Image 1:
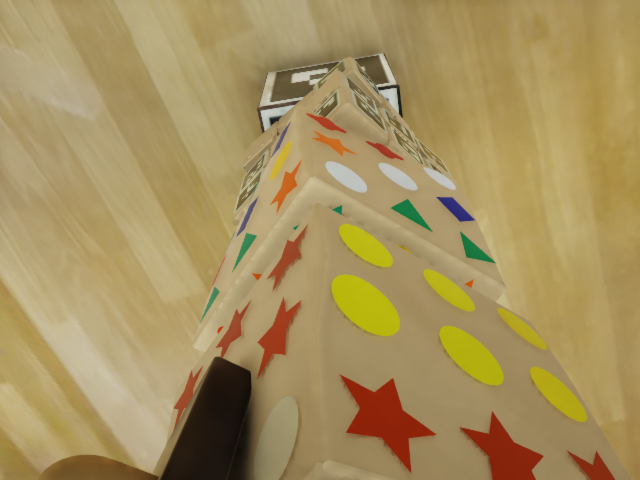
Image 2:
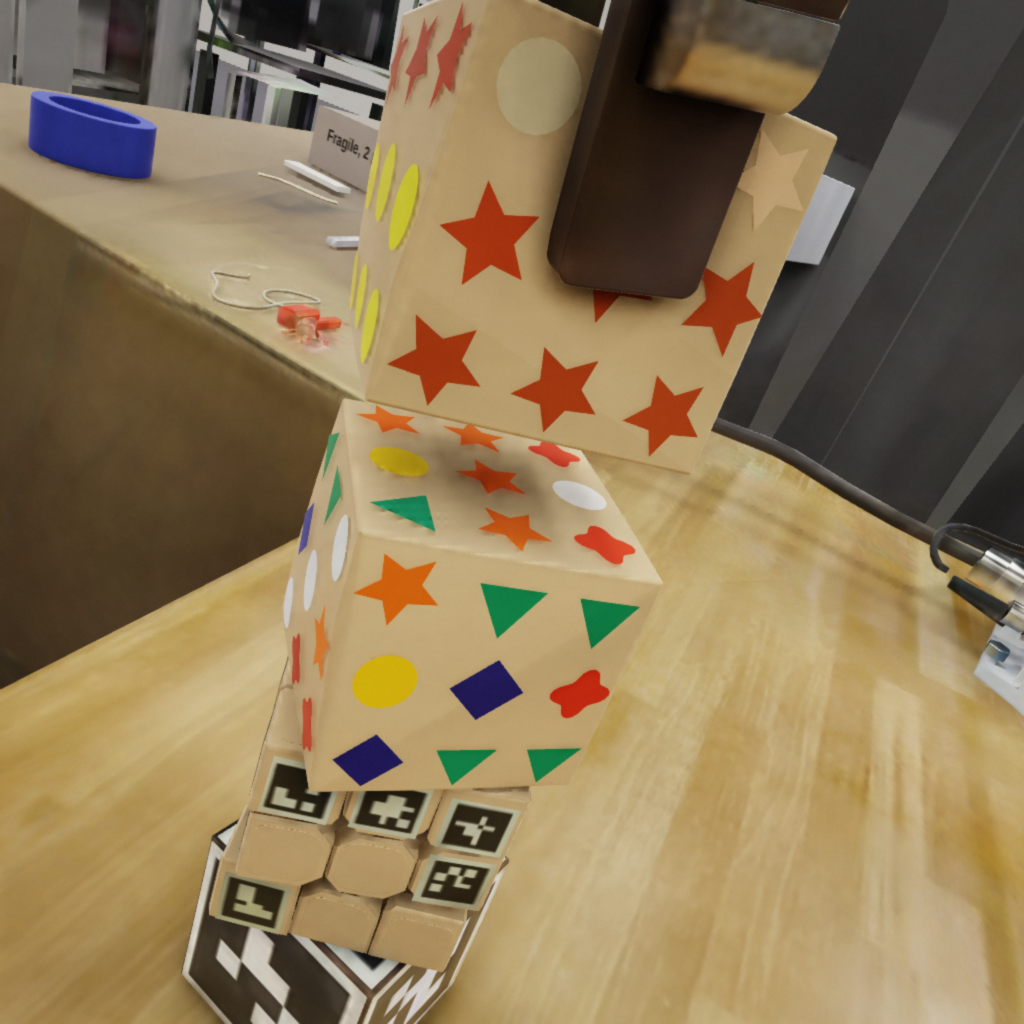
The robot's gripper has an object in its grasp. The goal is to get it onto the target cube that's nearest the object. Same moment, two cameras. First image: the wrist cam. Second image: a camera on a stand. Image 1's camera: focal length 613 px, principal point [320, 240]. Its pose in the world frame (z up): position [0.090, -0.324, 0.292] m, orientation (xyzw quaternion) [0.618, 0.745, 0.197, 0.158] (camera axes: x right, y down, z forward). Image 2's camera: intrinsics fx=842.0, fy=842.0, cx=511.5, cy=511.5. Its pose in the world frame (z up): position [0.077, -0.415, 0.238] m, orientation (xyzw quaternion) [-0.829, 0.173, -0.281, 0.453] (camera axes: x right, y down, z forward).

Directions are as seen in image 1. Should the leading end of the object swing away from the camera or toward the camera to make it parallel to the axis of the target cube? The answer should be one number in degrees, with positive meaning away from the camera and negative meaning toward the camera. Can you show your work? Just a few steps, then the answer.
Leading end at [352, 355]
30 mm back along its center line: [371, 474]
If it were straight, that would be at [361, 468]
The difference has a component of 6.5 px away from the camera
At about 3.99 px/mm, that's 6.5 / 3.99 = 1.6 mm
Its tail end leans asin(1.6 / 30) = 3° that way, so its leading end points toward the camera
=> 3
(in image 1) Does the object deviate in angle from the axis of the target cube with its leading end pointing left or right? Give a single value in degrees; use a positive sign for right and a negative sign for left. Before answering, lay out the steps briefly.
Leading end at [352, 355]
30 mm back along its center line: [371, 474]
If it were straight, that would be at [361, 468]
The difference has a component of 9.8 px right
At about 5.81 px/mm, that's 9.8 / 5.81 = 1.7 mm
Its tail end leans asin(1.7 / 30) = 3° that way, so its leading end points left
=> -3
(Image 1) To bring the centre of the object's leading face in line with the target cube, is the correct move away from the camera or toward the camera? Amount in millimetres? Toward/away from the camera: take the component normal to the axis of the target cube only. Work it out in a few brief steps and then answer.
Image 1: leading end at [352, 355], target cube at [345, 322]
Image 2: leading end at [501, 391], target cube at [492, 477]
Let g be the gap along the axis, d the offset away from image 1's camera, and s the offset to the right in image 1
s ≈ 0.9 mm
In image 1 it looks 7.1 mm out along the axis: 0.6 g + 0.8 d = 7.1
In image 2 it looks 15.7 mm out along the axis: 0.91 g + 0.34 d + 0.22 s = 15.7
Solving: g = 19.1 mm, d = -5.4 mm
=> Away, 5.4 mm
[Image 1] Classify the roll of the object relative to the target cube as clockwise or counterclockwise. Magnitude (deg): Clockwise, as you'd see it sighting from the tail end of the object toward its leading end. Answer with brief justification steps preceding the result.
Across its leading end, its midline runs from [238, 302] to [450, 400]
Matched to the target cube, that would run from [237, 304] to [451, 398]
So it's rolled about 1° clockwise
=> Clockwise, 1°
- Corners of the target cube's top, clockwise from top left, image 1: [308, 175], [509, 292], [374, 436], [189, 350]
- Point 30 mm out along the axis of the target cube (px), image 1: [352, 411]
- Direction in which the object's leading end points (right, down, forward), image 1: [-0.07, -0.53, 0.85]
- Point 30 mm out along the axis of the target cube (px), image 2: [541, 336]
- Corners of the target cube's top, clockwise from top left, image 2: [344, 392], [580, 443], [668, 579], [360, 529]
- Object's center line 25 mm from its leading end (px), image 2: [543, 256]
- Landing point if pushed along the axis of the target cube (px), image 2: [471, 479]
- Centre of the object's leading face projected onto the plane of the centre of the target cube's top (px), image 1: [347, 303]
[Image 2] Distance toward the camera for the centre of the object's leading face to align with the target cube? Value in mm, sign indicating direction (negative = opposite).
-4.0
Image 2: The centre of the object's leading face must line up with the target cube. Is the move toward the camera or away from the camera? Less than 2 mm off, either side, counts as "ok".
Away
